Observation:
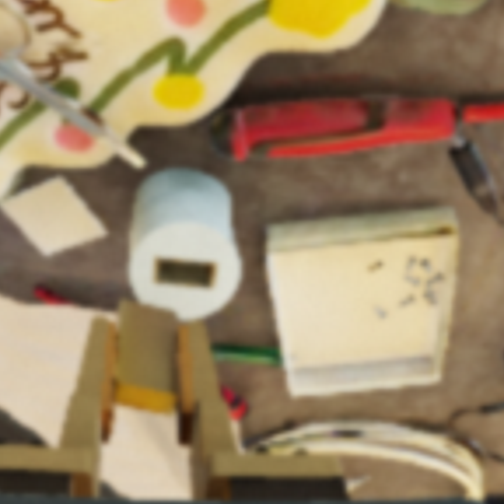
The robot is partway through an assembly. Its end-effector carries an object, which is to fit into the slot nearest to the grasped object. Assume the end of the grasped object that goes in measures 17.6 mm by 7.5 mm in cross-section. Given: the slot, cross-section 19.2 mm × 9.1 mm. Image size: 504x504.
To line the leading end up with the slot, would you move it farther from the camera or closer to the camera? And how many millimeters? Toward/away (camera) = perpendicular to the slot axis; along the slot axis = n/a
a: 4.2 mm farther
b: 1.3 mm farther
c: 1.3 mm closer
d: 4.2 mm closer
a
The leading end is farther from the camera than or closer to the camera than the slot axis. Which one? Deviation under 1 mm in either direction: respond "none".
closer
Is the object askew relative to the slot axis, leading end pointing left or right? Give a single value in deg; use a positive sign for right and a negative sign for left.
-1
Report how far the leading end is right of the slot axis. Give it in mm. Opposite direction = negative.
-13.0
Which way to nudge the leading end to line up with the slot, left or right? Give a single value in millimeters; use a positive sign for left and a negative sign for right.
-13.0
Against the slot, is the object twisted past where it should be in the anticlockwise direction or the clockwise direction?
clockwise
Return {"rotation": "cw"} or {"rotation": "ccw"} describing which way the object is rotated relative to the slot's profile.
{"rotation": "cw"}
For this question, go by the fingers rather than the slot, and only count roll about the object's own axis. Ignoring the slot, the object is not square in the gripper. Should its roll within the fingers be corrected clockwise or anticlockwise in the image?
Anticlockwise
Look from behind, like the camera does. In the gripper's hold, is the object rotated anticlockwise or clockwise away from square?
It's rotated clockwise by 12 degrees.
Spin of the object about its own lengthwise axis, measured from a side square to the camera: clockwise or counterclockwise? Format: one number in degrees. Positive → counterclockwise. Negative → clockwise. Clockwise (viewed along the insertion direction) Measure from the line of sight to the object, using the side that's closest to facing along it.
-16
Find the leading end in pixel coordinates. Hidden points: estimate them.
(146, 314)
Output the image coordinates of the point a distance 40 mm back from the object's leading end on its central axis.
(147, 398)
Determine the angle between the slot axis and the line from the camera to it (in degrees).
28 degrees
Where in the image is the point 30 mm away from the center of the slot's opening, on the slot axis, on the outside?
(189, 319)
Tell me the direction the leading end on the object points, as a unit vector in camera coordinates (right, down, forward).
[-0.05, -0.57, 0.82]
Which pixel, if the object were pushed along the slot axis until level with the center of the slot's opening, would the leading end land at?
(146, 264)
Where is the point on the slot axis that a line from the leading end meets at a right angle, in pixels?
(190, 324)
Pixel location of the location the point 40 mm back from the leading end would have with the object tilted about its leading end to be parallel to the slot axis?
(146, 398)
